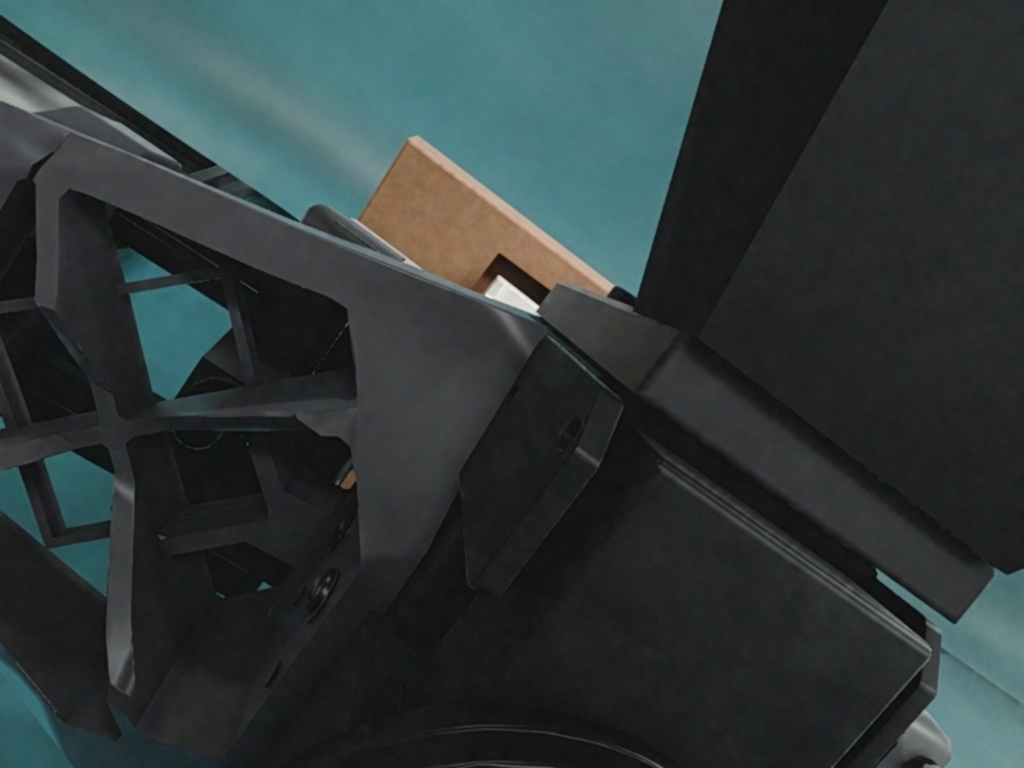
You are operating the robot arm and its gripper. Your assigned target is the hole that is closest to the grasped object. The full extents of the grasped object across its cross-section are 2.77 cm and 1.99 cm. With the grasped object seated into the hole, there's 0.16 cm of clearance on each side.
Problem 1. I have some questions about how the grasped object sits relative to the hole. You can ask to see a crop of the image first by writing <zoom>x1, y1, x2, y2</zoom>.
<zoom>380, 210, 600, 430</zoom>
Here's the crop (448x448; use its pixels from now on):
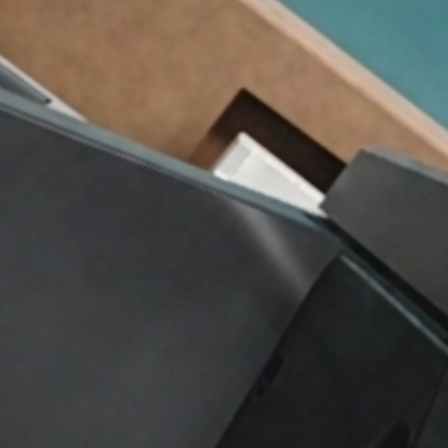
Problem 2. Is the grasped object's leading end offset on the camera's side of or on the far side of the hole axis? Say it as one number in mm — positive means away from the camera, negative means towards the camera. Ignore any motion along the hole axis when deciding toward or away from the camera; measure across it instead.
3.0
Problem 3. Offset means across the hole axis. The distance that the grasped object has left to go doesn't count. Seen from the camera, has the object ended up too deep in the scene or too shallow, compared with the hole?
Too deep
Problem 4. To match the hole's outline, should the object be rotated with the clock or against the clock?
against
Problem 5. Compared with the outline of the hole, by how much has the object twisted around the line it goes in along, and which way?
Clockwise, 2°.
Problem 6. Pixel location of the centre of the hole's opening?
[240, 214]
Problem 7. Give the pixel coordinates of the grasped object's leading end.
[233, 246]
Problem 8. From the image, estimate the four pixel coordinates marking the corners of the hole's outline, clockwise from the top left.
[238, 83], [367, 178], [241, 334], [117, 248]
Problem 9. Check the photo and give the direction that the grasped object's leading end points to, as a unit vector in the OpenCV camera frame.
[0.03, -0.40, 0.92]
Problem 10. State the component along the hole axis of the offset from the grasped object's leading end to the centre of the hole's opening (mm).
6.0 mm
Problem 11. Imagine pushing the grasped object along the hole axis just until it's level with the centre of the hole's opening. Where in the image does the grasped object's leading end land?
[236, 233]
